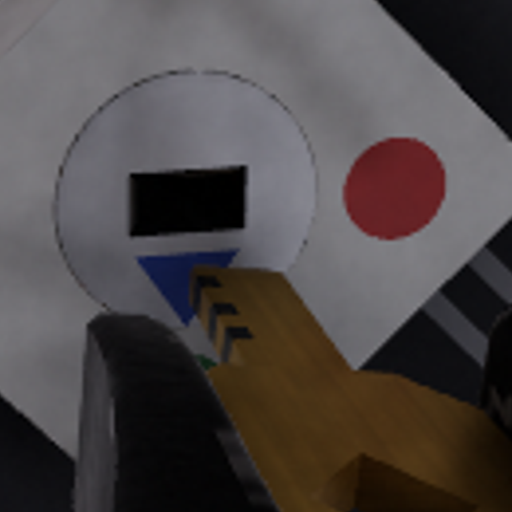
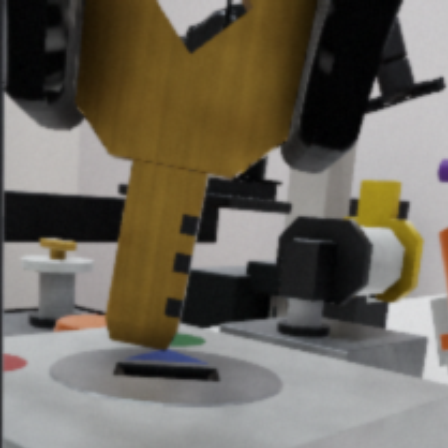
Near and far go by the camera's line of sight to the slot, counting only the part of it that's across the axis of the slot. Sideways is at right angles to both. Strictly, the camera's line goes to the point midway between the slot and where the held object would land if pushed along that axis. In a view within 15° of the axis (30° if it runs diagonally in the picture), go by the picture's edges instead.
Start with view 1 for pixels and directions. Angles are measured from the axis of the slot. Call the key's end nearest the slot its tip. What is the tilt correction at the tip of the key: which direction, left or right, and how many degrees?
Left, 6°
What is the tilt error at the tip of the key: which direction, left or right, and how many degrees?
Right, 6°
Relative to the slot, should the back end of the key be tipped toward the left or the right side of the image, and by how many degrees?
Toward the right side, 6 degrees
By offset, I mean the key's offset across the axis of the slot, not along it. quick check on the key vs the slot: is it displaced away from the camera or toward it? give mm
away from the camera, 8.7 mm
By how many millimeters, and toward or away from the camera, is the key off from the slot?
8.7 mm away from the camera.
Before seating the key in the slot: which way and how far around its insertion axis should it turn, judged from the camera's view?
counterclockwise 5°
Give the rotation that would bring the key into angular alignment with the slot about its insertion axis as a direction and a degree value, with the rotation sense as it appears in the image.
anticlockwise 5 deg
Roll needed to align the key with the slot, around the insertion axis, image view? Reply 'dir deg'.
ccw 5
